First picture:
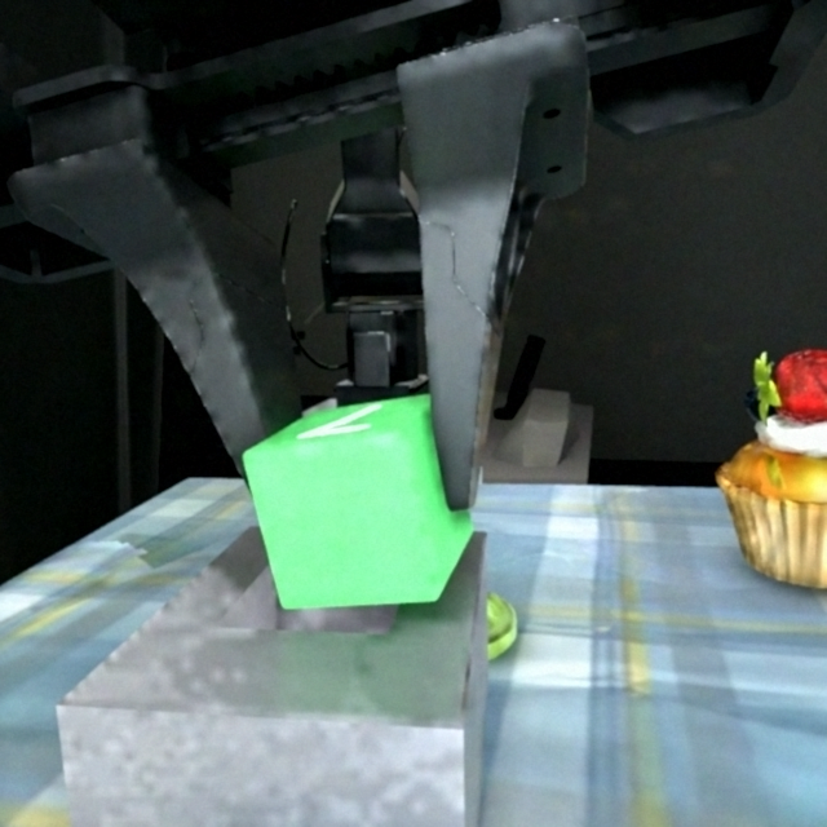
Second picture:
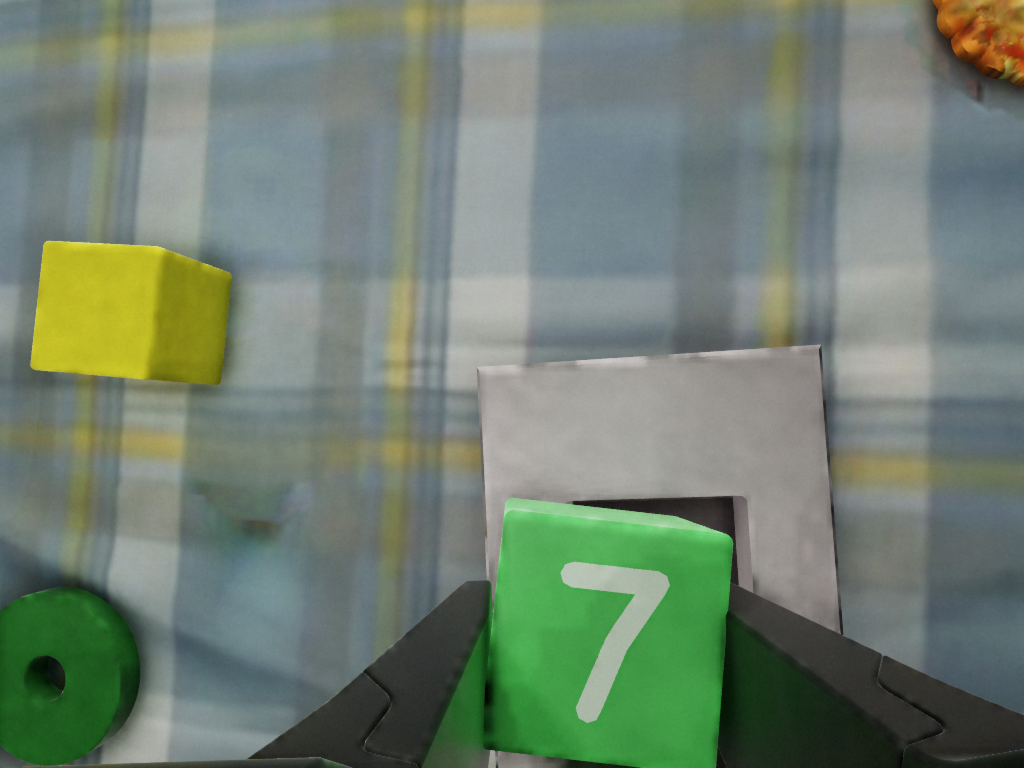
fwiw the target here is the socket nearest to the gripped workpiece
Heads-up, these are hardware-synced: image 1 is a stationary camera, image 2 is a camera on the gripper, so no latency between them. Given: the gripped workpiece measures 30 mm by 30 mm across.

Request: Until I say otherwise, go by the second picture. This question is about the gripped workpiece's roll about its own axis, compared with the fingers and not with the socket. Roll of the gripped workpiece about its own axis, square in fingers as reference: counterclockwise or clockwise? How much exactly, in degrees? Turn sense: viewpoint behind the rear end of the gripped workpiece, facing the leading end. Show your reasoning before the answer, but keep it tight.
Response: Across its leading end, its midline runs from [496, 585] to [672, 605]
Square in the fingers, that would run from [495, 598] to [672, 593]
So it's rolled about 8° clockwise
Final answer: 8° clockwise
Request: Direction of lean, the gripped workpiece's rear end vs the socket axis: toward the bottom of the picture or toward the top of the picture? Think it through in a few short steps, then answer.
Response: Leading end at [584, 595]
30 mm back along its center line: [609, 642]
If it were straight, that would be at [568, 654]
The difference has a component of 13.5 px toward the top of the picture
At about 8.02 px/mm, that's 13.5 / 8.02 = 1.7 mm
Its rear end leans asin(1.7 / 30) = 3° that way, so its leading end points toward the bottom of the picture
Final answer: Up
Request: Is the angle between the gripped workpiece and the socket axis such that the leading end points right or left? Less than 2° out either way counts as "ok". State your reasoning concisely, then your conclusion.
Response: Leading end at [584, 595]
30 mm back along its center line: [609, 642]
If it were straight, that would be at [568, 654]
The difference has a component of 40.9 px right
At about 7.93 px/mm, that's 40.9 / 7.93 = 5.2 mm
Its rear end leans asin(5.2 / 30) = 10° that way, so its leading end points left
Final answer: Left
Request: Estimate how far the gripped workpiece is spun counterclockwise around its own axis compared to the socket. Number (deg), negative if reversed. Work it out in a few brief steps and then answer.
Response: Across its leading end, its midline runs from [496, 585] to [672, 605]
Matched to the socket, that would run from [495, 599] to [672, 591]
So it's rolled about 9° clockwise
Final answer: -9
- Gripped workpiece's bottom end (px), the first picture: [384, 569]
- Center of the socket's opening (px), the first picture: [322, 593]
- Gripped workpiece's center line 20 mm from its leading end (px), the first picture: [361, 471]
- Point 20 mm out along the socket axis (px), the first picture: [318, 495]
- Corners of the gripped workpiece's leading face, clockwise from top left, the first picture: [342, 543], [475, 531], [438, 603], [280, 611]
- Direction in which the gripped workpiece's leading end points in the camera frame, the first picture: [0.20, 0.96, 0.19]
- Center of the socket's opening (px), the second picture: [658, 589]
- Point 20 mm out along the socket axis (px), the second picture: [663, 622]
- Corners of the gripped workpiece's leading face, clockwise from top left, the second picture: [506, 496], [679, 516], [664, 697], [485, 676]
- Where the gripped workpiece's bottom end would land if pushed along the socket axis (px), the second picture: [586, 587]
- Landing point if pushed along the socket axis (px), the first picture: [385, 596]
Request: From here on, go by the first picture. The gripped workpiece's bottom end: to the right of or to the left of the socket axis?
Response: Right
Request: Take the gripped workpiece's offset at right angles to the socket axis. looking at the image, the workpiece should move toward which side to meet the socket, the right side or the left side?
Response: the left side
